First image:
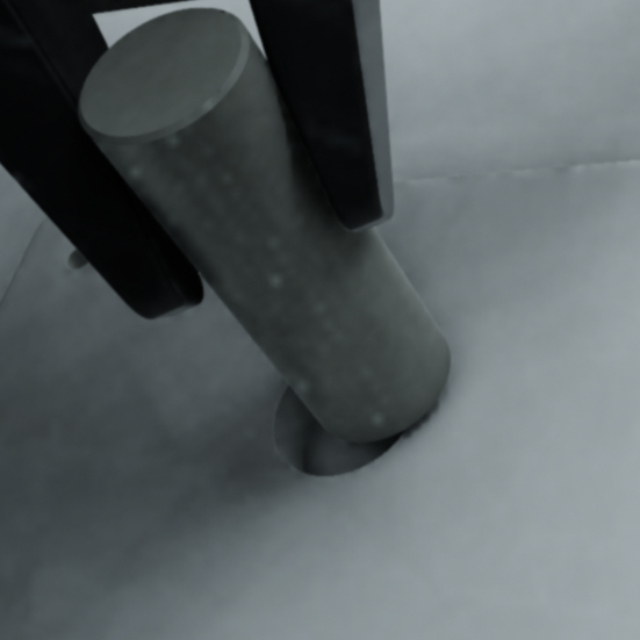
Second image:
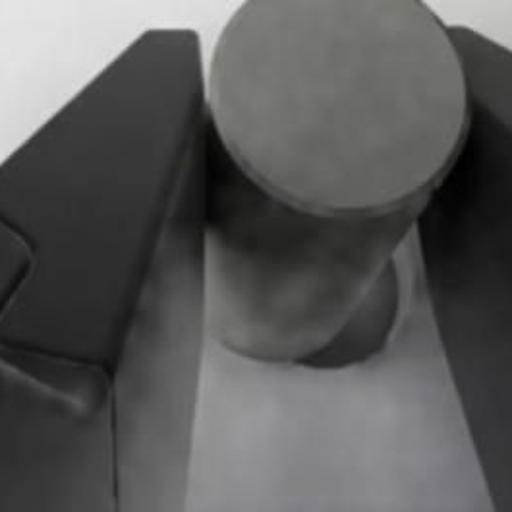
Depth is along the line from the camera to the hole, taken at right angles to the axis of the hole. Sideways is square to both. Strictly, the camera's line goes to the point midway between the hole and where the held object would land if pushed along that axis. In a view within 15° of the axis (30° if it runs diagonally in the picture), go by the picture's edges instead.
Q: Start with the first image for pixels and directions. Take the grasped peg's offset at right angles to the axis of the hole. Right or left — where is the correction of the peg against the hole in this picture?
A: Left

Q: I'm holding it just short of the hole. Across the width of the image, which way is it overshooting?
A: To the right.

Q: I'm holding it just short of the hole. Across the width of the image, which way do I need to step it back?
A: To the left.
